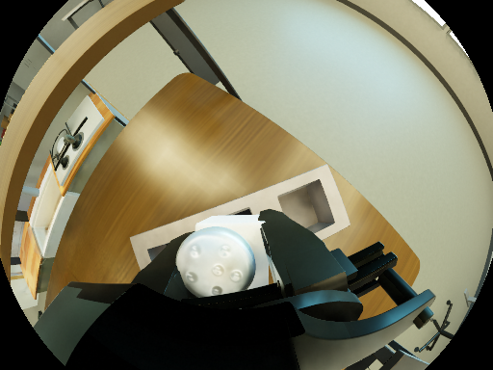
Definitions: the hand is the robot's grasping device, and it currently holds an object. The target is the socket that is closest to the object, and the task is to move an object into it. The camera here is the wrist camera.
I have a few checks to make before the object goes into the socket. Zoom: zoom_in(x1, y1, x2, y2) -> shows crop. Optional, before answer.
zoom_in(180, 190, 310, 320)
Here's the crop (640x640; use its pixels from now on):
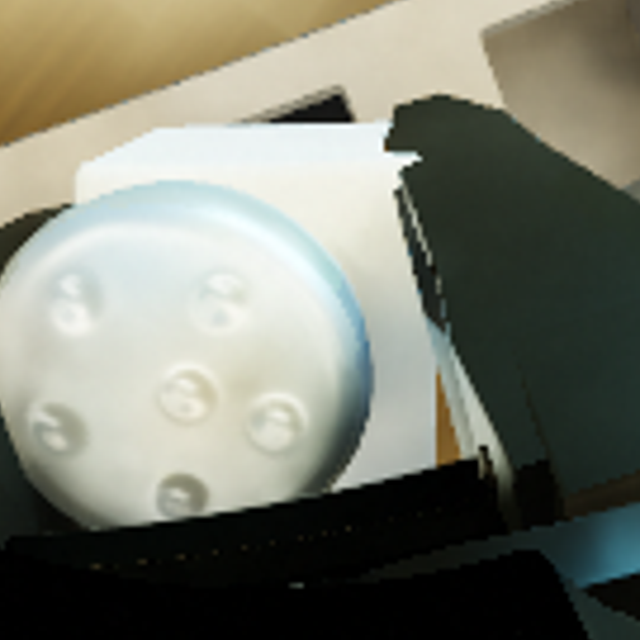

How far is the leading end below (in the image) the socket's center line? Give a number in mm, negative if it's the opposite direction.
1

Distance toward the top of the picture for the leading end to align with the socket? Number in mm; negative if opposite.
1

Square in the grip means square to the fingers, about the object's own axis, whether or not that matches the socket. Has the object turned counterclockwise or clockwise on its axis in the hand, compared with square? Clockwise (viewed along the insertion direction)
clockwise

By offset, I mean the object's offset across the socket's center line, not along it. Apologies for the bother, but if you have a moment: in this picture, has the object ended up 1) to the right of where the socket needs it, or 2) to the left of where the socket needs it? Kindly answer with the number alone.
1

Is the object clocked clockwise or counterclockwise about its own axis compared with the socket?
clockwise

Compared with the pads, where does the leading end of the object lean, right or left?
left

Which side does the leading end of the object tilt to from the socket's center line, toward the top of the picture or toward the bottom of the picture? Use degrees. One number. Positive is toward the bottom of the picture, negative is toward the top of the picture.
-1

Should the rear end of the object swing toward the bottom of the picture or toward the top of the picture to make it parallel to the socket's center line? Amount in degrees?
1° up
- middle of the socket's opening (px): [265, 244]
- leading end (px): [280, 250]
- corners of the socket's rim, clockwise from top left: [104, 168], [341, 82], [431, 315], [192, 397]
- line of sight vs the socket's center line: 9°
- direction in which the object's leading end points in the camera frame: [0.00, 0.16, 0.99]

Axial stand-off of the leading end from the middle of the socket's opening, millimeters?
Unclear when looking along the axis: roughly 0 to 4 mm. A look from the side would help.
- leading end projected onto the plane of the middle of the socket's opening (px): [280, 249]
